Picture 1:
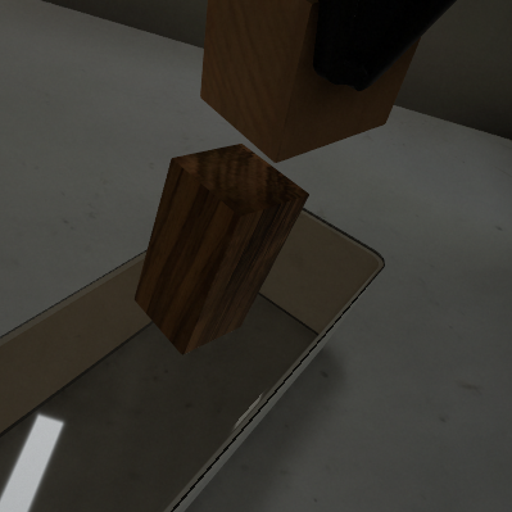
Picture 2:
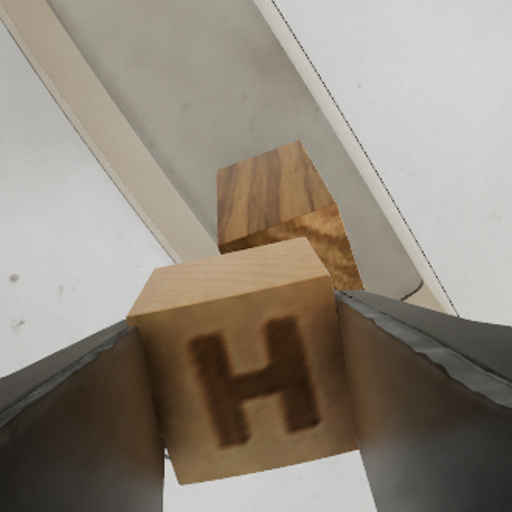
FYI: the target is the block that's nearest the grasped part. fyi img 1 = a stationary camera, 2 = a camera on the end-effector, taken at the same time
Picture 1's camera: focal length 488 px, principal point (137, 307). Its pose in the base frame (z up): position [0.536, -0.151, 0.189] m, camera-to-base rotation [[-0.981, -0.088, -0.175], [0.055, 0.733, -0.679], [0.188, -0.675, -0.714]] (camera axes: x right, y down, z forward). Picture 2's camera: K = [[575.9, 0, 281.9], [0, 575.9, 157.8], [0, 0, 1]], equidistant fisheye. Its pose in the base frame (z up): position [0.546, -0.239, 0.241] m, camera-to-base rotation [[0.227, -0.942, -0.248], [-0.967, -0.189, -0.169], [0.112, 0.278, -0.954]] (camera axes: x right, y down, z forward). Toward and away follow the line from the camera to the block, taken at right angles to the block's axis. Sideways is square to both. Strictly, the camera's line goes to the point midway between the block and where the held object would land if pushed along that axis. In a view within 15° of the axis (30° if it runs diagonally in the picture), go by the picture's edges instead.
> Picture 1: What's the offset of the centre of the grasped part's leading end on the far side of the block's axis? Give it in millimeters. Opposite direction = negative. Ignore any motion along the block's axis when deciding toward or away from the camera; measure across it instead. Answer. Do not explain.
-12.9
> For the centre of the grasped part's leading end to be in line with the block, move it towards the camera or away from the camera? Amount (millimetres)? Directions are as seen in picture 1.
12.9 mm away
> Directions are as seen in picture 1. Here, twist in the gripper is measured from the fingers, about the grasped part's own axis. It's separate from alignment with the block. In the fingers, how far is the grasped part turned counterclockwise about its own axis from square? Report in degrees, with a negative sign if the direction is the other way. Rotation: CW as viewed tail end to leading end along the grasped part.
6
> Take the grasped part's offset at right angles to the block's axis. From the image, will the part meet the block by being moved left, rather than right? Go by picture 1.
Yes
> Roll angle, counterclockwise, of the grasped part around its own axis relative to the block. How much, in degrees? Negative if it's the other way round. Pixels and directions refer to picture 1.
-8
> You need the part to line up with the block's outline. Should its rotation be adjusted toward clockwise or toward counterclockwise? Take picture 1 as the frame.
It should be adjusted toward counterclockwise.
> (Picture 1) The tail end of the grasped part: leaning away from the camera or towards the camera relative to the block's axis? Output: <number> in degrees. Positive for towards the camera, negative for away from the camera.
10
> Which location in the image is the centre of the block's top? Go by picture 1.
(241, 175)
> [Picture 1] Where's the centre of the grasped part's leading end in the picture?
(288, 111)
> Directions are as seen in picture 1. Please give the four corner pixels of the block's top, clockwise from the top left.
(170, 156), (242, 142), (311, 194), (239, 217)
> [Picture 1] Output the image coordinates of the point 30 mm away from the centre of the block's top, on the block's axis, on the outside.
(283, 66)
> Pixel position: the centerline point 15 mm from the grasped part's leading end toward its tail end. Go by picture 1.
(305, 41)
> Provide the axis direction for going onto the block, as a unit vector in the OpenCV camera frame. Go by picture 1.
[-0.19, 0.67, 0.71]
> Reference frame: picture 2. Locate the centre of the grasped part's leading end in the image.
(246, 324)
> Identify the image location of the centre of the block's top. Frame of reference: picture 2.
(296, 277)
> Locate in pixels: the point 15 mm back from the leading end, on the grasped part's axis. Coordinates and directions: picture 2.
(247, 353)
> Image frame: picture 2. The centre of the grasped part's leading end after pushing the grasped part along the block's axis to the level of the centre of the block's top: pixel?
(239, 265)
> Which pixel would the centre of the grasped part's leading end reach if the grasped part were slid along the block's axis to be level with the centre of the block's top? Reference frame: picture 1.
(249, 204)
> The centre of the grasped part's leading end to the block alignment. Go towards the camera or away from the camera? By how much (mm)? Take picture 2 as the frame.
5.9 mm away
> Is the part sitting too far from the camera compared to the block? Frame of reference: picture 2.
No
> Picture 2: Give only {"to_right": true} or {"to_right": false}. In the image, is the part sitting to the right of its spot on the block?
{"to_right": false}
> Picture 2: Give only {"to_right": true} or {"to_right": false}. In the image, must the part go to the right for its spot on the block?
{"to_right": true}
